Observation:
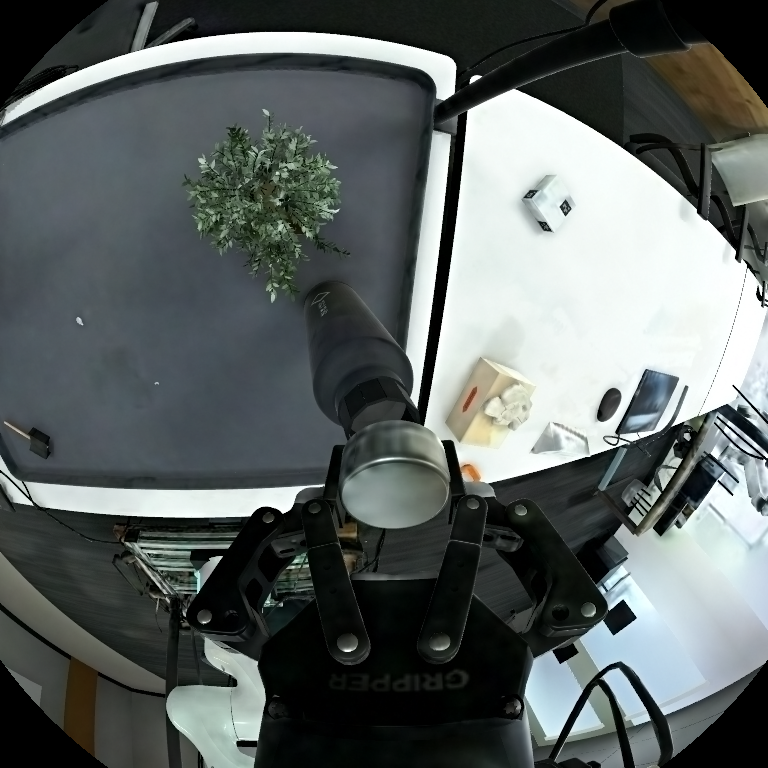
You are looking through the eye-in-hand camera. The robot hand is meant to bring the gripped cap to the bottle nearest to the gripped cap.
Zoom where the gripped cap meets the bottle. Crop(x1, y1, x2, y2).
crop(300, 380, 470, 550)
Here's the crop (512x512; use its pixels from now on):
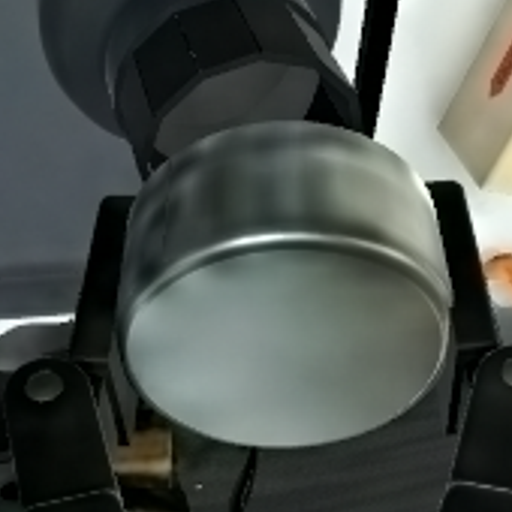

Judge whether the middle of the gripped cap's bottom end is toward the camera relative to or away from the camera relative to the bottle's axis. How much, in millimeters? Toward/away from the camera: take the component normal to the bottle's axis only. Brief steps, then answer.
Leading end at x=282, y=243, bottle at x=254, y=154
Gap along the axis ≈ 28.4 mm
Pushed straight on, it lands at x=238, y=142
Its miss has a component of 17.5 px toward the camera
Scale that way ≈ 4.19 px/mm
Offset = 17.5 / 4.19 = 4.2 mm
So: Toward, 4.2 mm

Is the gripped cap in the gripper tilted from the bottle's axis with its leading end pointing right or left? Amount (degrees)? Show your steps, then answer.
Leading end at x=282, y=243
20 mm back along its center line: x=286, y=337
If it were straight, that would be at x=321, y=331
The difference has a component of 33.6 px left
At about 6.87 px/mm, that's 33.6 / 6.87 = 4.9 mm
Its rear end leans asin(4.9 / 20) = 14° that way, so its leading end points right
So: Right, 14°
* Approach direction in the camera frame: [-0.26, -0.47, 0.84]
